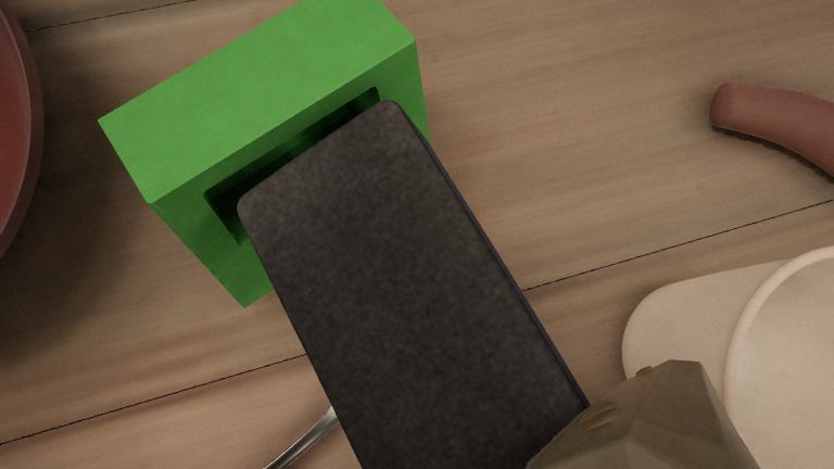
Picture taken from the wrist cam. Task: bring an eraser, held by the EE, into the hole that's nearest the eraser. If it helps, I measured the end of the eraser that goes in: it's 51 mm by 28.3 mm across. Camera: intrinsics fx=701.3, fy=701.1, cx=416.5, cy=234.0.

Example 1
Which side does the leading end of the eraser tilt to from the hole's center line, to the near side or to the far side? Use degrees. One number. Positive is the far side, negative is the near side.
-7.3

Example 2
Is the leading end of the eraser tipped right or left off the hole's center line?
right

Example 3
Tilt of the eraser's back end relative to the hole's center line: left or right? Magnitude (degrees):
left, 8.2°

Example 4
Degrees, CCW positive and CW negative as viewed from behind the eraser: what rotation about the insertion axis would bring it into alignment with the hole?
-16.3°

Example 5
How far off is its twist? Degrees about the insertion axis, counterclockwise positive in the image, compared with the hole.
+16.3

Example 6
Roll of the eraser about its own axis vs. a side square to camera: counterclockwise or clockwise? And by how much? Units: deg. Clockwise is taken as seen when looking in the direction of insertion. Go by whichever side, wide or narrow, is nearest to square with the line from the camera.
counterclockwise, 11.4°

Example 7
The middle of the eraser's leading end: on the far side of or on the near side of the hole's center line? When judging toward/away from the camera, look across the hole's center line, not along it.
near side

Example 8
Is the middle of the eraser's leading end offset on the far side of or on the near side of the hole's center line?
near side
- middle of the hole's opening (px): (305, 169)
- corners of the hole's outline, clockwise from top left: (200, 194), (376, 84), (391, 149), (240, 247)
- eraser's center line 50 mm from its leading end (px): (416, 317)
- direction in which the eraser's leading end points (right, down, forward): [-0.48, -0.83, 0.30]
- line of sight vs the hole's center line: 55.9°
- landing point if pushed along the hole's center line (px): (318, 146)
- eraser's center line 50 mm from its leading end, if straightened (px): (436, 296)
